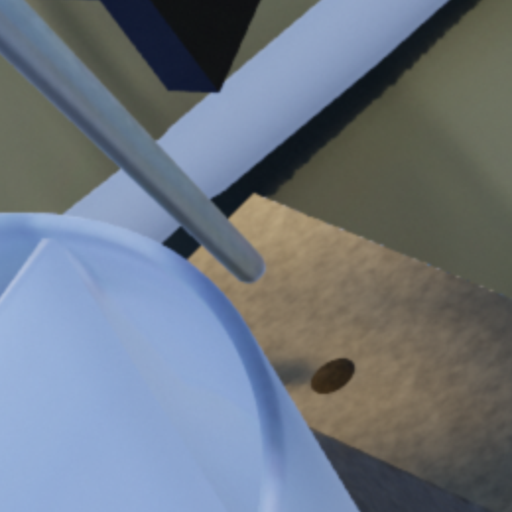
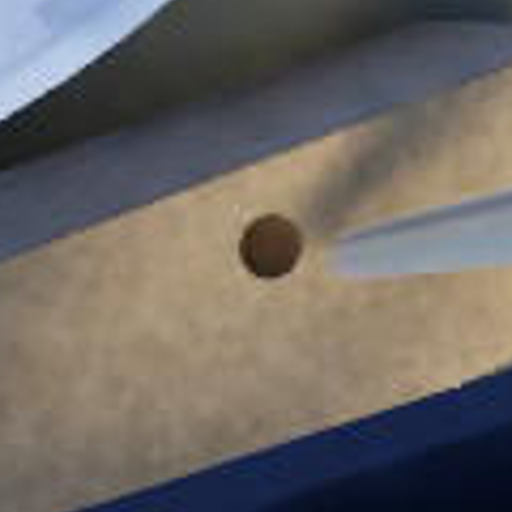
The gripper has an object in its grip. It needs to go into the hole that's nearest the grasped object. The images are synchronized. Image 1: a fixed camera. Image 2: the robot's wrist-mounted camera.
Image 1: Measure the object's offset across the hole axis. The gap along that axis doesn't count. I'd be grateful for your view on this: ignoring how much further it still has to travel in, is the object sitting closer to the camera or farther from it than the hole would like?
closer
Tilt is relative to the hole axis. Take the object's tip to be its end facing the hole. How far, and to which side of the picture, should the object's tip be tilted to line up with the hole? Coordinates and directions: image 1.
10° to the left
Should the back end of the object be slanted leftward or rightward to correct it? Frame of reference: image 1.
It should be slanted rightward.
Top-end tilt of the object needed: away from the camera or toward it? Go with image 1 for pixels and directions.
The top end needs tilting 2° away from the camera.
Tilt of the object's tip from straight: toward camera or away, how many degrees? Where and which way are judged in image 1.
Away, 2°
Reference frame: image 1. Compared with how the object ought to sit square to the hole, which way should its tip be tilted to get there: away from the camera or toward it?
Toward it
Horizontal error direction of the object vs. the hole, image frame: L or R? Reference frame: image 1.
L
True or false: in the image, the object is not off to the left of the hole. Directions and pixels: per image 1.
False
